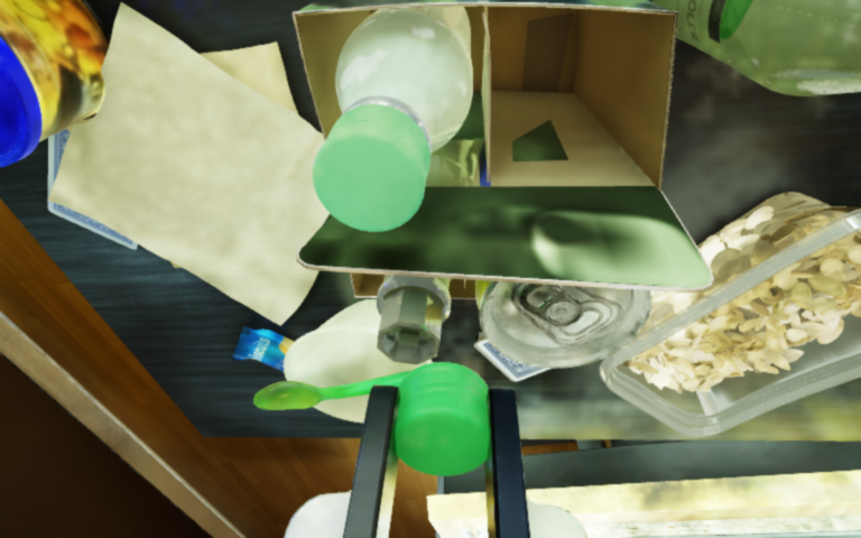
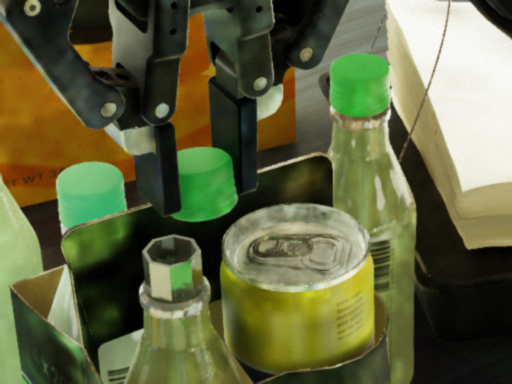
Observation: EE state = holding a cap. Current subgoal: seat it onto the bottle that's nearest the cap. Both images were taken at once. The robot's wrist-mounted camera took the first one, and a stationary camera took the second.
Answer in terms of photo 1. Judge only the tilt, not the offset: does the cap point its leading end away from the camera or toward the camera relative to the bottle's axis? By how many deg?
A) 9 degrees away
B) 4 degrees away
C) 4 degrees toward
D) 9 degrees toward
A

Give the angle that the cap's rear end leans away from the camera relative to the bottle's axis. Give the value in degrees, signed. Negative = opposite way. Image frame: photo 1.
-9

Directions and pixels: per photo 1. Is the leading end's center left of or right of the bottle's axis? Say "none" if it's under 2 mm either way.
right

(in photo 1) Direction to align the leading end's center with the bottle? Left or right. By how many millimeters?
12.0 mm left

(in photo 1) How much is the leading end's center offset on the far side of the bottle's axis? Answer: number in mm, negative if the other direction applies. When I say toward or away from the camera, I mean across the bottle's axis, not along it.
1.2

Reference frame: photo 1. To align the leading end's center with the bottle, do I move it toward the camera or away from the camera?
toward
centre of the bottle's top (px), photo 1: [407, 344]
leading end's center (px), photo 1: [443, 392]
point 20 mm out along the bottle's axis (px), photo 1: [400, 400]
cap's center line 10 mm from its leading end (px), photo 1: [442, 420]
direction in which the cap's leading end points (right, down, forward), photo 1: [0.06, -0.50, 0.86]
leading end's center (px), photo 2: [201, 207]
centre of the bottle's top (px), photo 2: [171, 250]
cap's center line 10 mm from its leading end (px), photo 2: [198, 181]
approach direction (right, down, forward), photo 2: [0.04, 0.84, 0.54]
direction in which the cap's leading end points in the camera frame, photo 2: [0.11, 0.91, 0.41]
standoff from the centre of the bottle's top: 15.2 mm
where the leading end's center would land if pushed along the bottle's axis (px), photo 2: [203, 243]
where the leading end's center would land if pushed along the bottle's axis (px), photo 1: [445, 350]
